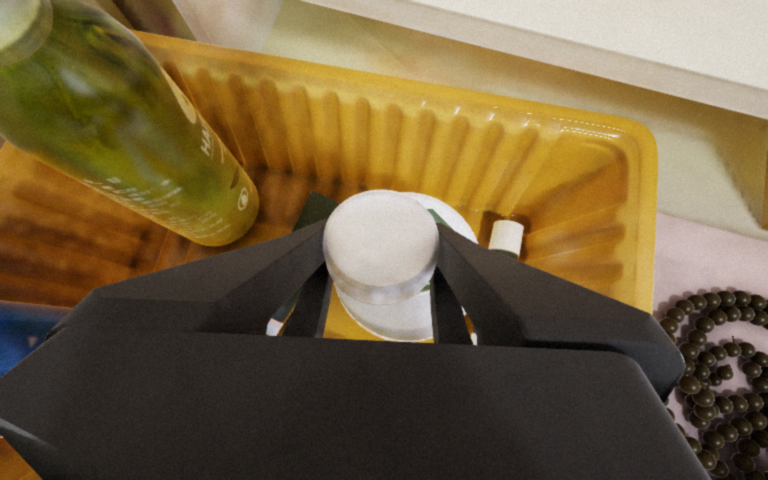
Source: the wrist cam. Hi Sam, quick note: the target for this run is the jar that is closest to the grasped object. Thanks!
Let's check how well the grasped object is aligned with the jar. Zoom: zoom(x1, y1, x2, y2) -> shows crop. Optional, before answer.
zoom(260, 160, 490, 390)
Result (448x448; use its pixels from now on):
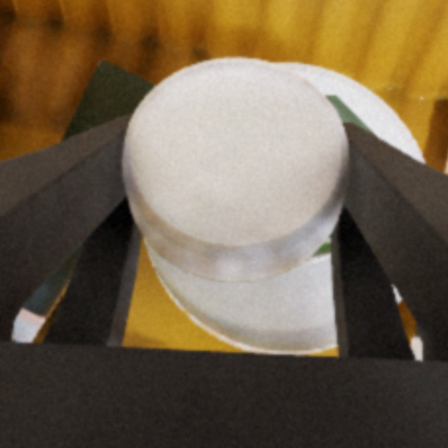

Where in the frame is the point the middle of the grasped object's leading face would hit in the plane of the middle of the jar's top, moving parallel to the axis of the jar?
(236, 201)

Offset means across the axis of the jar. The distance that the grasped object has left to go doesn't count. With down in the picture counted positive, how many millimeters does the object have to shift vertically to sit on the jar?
-6.4 mm

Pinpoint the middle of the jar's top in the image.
(305, 164)

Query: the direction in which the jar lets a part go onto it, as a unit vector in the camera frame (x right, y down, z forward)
[0.00, 0.26, 0.96]

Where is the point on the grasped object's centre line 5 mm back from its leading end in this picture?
(235, 162)

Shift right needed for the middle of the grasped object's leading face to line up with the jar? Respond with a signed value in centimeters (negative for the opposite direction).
1.16

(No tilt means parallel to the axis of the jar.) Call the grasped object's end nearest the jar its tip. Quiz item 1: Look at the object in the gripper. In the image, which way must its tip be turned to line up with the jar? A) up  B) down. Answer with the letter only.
A

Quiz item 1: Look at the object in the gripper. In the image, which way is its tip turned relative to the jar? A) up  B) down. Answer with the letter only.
B

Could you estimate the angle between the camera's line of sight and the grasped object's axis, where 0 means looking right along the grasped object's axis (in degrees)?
29.1 deg

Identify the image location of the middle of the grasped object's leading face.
(235, 180)

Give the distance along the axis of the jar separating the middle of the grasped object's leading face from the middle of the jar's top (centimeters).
1.53 cm

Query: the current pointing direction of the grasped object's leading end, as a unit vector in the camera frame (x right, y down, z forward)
[-0.01, 0.51, 0.86]
